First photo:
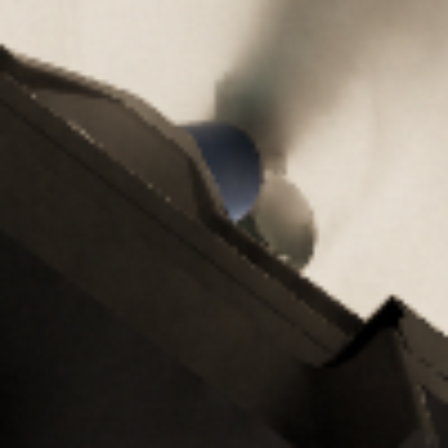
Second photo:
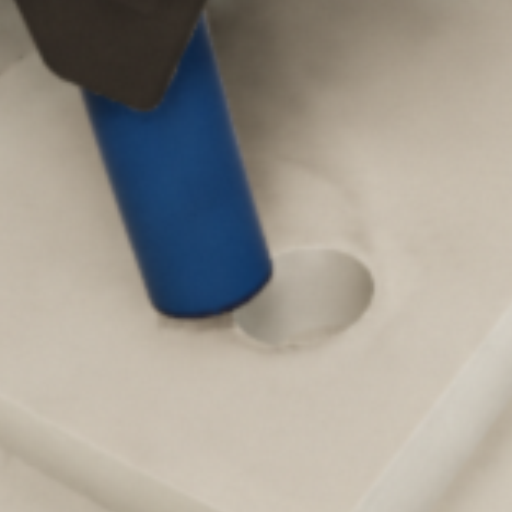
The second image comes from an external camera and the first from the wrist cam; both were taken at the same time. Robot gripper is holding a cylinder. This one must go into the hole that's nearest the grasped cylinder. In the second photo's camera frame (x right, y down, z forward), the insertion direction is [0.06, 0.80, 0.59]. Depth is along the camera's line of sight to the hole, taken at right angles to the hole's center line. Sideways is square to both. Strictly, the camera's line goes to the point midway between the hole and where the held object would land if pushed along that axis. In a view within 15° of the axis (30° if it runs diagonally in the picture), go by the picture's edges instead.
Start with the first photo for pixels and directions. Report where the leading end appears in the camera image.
(217, 172)
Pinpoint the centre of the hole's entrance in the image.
(264, 227)
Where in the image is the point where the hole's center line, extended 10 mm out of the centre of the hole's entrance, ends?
(236, 243)
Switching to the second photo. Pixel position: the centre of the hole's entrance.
(301, 293)
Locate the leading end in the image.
(211, 284)
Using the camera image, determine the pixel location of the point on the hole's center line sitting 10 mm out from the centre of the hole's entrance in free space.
(286, 229)
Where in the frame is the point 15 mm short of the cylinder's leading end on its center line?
(177, 175)
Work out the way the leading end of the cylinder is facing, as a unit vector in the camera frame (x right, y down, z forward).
[0.13, 0.87, 0.48]
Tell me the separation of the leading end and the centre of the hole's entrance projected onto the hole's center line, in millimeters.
2.5
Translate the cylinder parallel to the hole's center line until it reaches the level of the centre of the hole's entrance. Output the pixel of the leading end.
(216, 299)
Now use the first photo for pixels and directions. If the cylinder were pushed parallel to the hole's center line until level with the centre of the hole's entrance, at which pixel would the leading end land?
(224, 169)
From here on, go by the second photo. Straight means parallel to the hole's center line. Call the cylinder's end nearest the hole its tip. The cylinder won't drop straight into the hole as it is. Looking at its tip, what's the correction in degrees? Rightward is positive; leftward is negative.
-2°
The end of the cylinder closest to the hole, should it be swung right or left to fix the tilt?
It should be swung left.
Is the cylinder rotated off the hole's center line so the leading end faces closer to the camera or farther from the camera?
Closer
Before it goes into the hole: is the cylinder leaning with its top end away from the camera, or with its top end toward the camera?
away
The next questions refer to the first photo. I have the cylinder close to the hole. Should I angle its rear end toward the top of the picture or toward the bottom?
Bottom
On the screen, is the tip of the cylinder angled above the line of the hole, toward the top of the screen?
No
